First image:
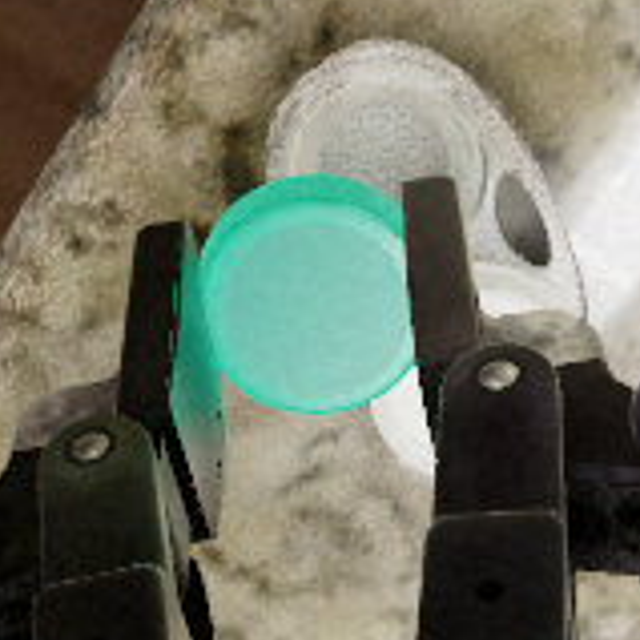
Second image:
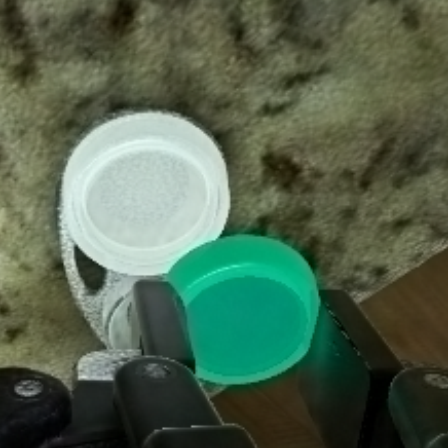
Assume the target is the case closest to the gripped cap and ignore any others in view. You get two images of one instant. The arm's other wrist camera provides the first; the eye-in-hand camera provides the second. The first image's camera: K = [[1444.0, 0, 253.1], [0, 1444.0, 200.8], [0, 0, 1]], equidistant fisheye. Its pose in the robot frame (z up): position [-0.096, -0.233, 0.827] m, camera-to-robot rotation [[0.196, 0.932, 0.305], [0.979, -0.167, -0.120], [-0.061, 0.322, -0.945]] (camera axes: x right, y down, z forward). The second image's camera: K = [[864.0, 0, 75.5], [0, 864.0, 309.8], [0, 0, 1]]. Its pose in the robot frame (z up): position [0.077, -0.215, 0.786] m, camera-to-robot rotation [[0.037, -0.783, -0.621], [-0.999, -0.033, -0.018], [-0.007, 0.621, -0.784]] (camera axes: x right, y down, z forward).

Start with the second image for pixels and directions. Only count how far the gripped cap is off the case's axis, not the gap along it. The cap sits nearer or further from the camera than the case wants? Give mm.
Nearer, 8.8 mm.

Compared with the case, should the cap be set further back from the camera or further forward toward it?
Further back

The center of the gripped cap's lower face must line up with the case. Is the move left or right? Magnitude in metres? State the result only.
Left, 0.0142 m

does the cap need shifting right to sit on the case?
no

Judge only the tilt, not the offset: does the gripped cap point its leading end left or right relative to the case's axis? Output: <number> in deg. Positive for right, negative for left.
0
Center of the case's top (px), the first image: x=385, y=173
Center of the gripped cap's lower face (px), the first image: x=316, y=285
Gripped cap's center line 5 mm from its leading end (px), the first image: x=315, y=300
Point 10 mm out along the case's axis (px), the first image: x=387, y=198
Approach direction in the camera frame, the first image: [0.06, -0.32, 0.94]
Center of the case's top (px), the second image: x=169, y=331
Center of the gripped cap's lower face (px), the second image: x=235, y=300
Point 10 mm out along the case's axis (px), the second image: x=173, y=363
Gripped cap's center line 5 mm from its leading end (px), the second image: x=239, y=316
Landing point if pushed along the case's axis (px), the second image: x=232, y=286
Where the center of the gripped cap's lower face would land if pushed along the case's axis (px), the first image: x=316, y=273

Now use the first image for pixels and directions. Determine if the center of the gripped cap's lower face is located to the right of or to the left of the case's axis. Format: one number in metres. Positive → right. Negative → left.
-0.0093

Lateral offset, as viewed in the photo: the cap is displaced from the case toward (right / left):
Left

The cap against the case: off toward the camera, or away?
away
